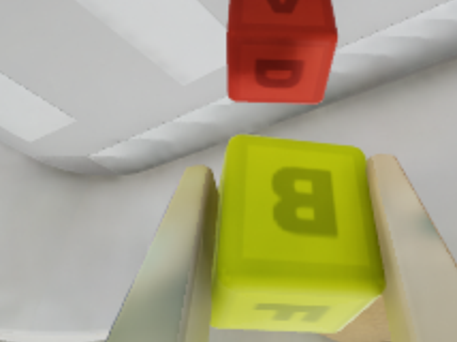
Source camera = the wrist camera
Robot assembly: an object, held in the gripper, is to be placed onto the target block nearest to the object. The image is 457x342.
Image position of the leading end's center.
(285, 171)

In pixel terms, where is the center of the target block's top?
(279, 74)

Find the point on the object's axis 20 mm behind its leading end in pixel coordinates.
(287, 246)

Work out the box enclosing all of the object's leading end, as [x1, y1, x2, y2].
[218, 128, 364, 204]

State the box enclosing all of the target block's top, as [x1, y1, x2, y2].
[229, 35, 337, 106]

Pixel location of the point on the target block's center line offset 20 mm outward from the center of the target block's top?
(281, 124)

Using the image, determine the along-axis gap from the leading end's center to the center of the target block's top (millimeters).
34.5

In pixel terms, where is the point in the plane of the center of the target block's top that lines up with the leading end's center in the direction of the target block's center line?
(281, 76)

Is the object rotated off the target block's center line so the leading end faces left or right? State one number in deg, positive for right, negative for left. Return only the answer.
1

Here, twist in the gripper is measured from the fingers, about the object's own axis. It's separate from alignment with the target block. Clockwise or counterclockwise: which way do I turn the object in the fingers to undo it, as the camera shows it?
counterclockwise

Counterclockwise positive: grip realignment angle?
+16°

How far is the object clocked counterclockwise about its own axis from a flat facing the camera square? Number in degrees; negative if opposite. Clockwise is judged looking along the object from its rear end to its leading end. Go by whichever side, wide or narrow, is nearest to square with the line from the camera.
-13

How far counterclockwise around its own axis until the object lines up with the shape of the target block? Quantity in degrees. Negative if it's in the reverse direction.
6
